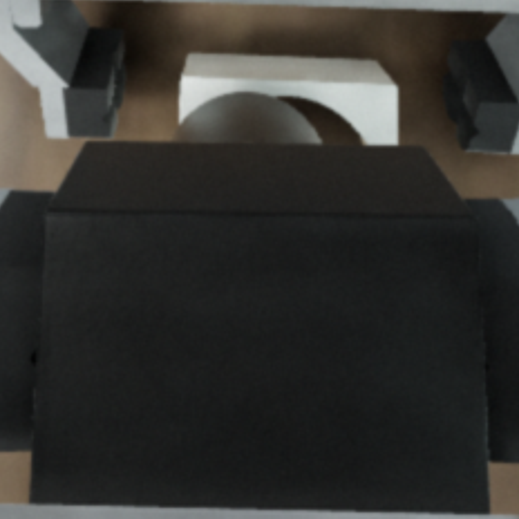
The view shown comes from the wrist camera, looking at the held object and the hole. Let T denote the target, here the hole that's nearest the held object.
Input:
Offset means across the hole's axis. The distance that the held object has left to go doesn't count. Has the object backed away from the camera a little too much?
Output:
No

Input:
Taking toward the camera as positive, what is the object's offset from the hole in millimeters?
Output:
5.2 mm
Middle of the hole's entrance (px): [287, 199]
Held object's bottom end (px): [245, 180]
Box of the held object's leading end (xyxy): [160, 90, 329, 273]
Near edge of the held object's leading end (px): [236, 90]
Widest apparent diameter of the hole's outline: 212 px
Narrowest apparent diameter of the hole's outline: 191 px
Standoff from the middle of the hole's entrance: 1.4 mm
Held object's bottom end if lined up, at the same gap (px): [287, 202]
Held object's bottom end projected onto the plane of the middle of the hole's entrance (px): [245, 177]
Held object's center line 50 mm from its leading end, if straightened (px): [252, 375]
